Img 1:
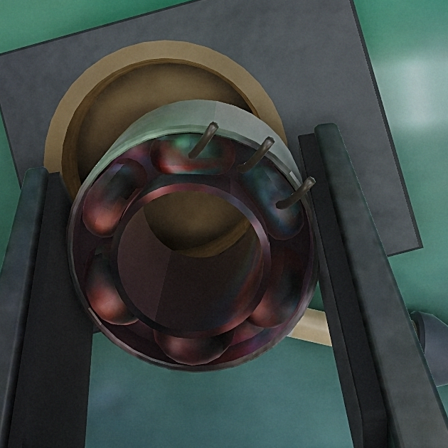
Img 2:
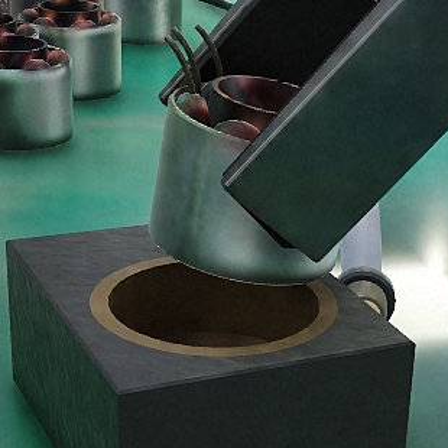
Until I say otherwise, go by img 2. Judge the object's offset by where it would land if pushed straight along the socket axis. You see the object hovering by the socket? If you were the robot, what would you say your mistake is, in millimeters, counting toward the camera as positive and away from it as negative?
-9.1 mm

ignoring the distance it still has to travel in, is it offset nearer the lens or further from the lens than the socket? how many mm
further from the lens, 9.1 mm

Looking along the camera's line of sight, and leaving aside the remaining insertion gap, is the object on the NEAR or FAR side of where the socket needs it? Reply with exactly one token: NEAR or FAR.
FAR

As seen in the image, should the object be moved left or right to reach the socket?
Left

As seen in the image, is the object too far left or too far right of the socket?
Too far right

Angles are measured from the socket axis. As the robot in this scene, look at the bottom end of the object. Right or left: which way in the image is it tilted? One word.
left

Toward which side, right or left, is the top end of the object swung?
right
